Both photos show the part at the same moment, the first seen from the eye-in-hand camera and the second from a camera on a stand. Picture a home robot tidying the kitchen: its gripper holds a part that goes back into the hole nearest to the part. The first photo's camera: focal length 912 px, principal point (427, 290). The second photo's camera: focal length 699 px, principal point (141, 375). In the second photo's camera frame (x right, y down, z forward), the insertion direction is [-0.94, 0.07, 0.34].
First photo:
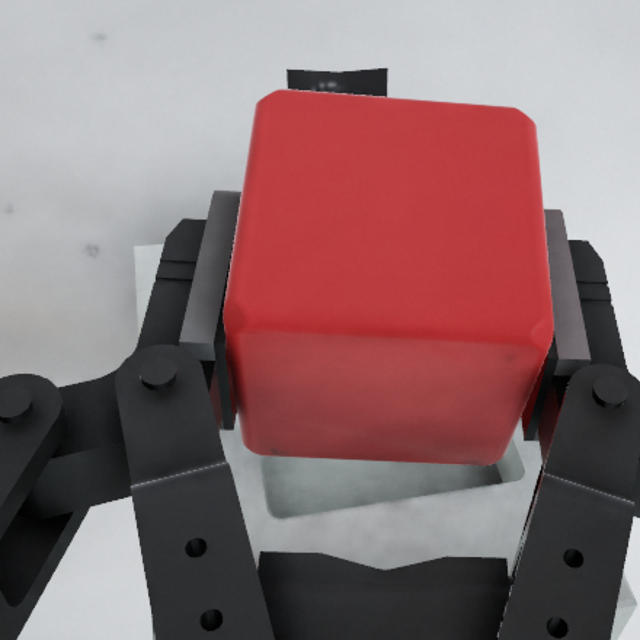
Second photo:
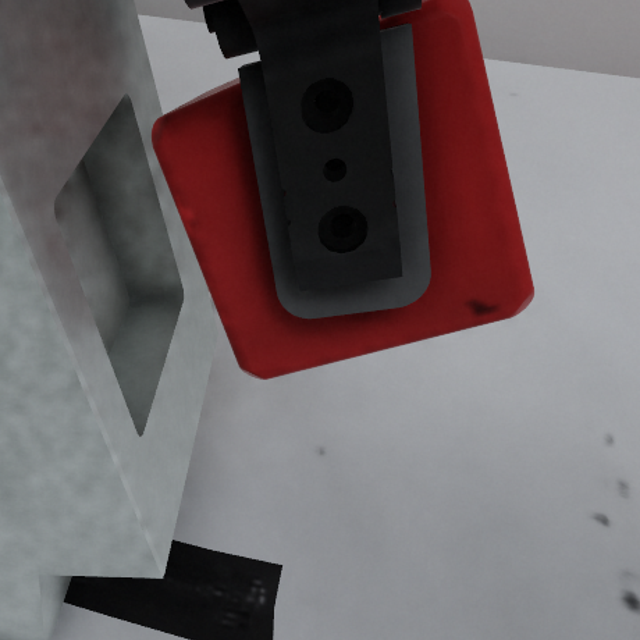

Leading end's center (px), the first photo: (378, 353)
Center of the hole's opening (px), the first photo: (375, 395)
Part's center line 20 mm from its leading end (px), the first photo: (384, 297)
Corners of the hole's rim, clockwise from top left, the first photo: (238, 321), (459, 298), (528, 479), (268, 521)
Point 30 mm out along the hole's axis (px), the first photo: (386, 298)
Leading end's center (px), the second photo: (219, 228)
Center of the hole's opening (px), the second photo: (134, 261)
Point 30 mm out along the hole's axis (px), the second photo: (281, 241)
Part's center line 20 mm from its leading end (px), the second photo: (320, 193)
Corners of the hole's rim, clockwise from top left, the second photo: (128, 89), (185, 295), (140, 442), (50, 205)
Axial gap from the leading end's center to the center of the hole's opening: 18.5 mm
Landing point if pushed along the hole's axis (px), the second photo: (131, 241)
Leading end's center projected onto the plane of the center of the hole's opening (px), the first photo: (371, 410)
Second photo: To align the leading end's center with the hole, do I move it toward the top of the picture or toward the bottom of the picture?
Down
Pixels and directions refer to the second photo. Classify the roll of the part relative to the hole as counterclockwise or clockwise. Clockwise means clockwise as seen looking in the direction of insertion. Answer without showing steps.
Clockwise
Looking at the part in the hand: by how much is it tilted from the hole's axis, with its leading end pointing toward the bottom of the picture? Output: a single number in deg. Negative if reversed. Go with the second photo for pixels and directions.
11
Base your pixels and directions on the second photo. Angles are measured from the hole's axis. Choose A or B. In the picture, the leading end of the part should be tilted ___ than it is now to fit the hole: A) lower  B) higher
B
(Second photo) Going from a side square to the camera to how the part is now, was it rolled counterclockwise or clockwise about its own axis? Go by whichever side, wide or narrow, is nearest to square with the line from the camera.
Counterclockwise
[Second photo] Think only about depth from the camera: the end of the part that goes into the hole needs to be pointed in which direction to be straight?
Toward the camera
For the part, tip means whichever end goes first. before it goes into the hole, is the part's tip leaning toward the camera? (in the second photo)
no
